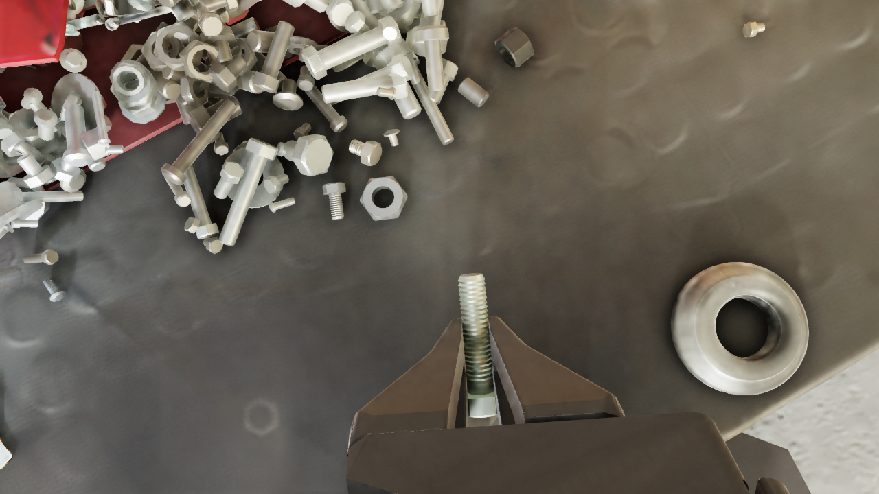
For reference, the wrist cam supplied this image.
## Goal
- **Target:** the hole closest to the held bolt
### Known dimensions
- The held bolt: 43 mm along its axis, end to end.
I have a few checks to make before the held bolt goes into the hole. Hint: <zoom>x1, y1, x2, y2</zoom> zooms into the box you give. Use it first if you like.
<zoom>340, 170, 610, 440</zoom>
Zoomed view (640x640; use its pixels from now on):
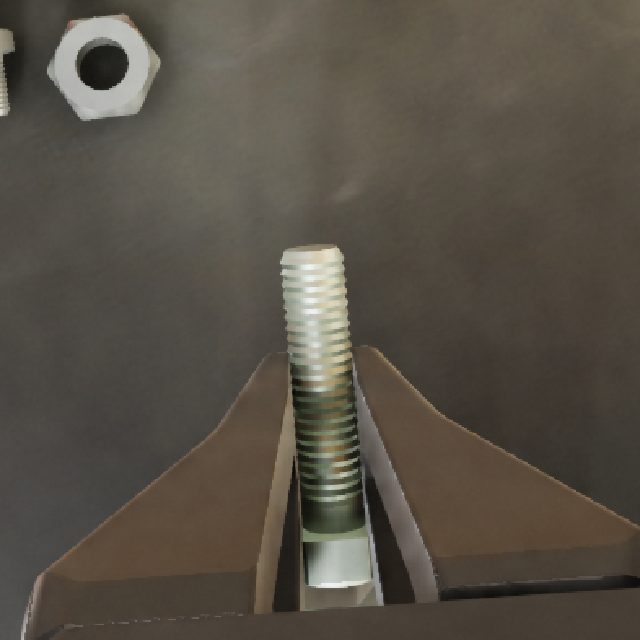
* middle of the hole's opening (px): (323, 572)
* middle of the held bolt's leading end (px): (338, 570)
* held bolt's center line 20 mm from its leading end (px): (325, 422)
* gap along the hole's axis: 3 mm
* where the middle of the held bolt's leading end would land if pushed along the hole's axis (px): (339, 588)
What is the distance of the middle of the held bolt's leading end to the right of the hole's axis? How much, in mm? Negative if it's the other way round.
2
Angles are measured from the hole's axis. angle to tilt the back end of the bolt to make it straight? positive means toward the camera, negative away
+17°
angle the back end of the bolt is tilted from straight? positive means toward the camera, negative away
-17°
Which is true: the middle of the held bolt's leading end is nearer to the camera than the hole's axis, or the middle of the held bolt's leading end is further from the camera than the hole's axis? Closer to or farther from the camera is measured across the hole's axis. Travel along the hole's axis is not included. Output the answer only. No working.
nearer
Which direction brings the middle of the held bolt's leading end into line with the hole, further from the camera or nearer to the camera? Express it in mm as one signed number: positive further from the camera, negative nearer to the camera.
4
